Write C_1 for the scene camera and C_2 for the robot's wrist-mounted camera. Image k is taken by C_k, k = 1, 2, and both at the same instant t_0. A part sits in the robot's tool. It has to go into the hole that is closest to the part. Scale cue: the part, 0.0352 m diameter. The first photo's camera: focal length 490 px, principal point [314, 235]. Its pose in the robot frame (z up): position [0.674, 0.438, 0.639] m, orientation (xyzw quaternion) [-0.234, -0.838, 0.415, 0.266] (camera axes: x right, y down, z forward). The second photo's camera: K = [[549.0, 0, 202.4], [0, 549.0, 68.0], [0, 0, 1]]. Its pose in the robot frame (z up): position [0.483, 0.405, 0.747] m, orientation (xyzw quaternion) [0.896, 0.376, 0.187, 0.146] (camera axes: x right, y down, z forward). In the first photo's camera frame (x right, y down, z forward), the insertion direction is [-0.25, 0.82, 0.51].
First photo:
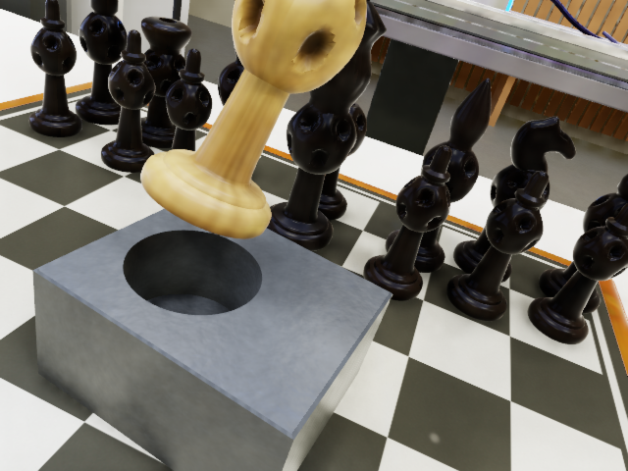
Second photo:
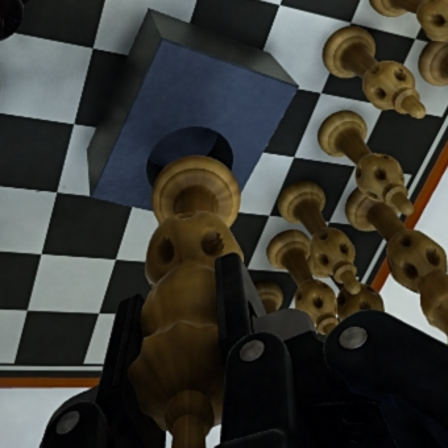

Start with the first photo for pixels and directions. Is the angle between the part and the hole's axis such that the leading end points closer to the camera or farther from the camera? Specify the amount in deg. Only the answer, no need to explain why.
11° closer
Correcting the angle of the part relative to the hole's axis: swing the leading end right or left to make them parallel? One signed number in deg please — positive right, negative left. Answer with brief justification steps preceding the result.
Leading end at [203, 204]
50 mm back along its center line: [290, 24]
If it were straight, that would be at [235, 4]
The difference has a component of 59.7 px right
At about 4.51 px/mm, that's 59.7 / 4.51 = 13.2 mm
Its tail end leans asin(13.2 / 50) = 15° that way, so its leading end points left
Answer: 15
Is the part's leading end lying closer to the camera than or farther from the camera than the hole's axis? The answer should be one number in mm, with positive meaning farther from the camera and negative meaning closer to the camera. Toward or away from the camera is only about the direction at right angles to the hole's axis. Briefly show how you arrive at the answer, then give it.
The first photo: leading end at [203, 204], hole at [195, 268]
The second photo: leading end at [196, 195], hole at [190, 165]
Let g be the gap along the axis, d the offset away from the first photo's camera, and s the offset to the right in the first photo
s ≈ -0.5 mm
In the first photo it looks 17.1 mm out along the axis: 0.79 g + 0.61 d = 17.1
In the second photo it looks -2.0 mm across the axis (right is positive): -0.99 d + 0.13 s = -2.0
Solving: g = 20.1 mm, d = 2.0 mm
Answer: 2.0
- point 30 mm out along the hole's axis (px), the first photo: [210, 174]
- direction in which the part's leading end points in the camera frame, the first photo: [-0.48, 0.83, 0.28]
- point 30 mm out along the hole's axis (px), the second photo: [206, 208]
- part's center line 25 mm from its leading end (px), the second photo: [195, 224]
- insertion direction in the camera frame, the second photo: [-0.22, -0.40, 0.89]
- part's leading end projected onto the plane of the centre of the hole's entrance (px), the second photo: [186, 167]
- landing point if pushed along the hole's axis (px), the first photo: [194, 263]
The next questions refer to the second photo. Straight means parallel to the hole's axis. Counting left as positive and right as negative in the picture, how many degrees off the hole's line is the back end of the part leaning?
8°
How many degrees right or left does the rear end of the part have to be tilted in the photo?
8° right.
